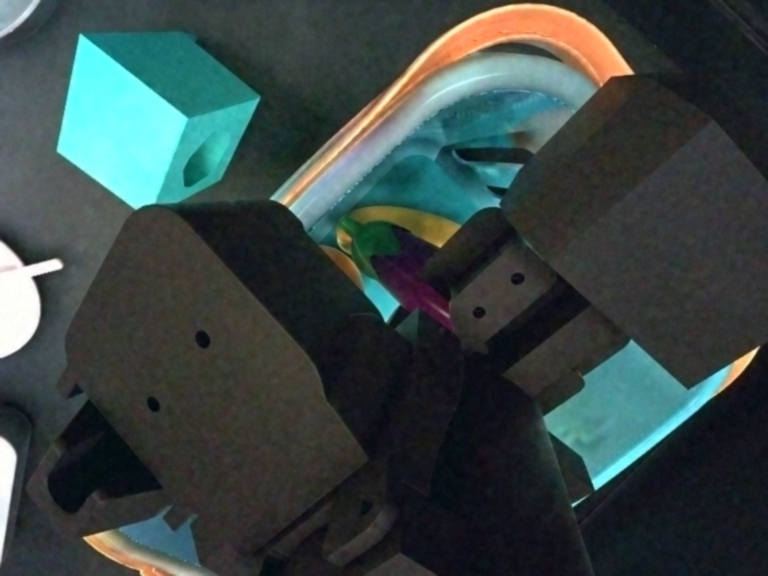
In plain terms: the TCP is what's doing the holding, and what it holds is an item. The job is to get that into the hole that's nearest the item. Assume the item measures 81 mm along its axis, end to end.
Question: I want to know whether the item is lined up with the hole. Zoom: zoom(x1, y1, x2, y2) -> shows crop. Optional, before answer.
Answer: zoom(120, 20, 470, 370)
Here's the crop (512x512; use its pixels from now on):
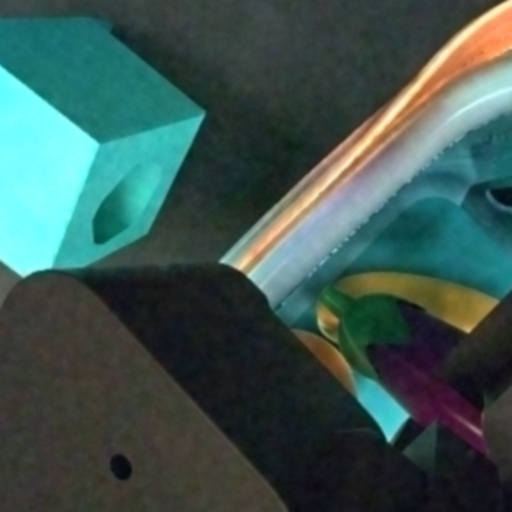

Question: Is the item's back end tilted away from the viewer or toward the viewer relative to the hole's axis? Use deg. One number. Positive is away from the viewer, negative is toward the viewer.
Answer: -1

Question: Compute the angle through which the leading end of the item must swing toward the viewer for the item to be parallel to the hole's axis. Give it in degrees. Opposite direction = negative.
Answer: +1
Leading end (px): [323, 292]
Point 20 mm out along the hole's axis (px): [184, 247]
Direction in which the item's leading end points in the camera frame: [-0.81, -0.57, -0.12]
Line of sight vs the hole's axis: 71°
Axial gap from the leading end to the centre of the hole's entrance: 59.8 mm
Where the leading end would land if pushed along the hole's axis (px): [159, 162]
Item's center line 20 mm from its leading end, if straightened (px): [375, 333]
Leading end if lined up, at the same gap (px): [293, 331]
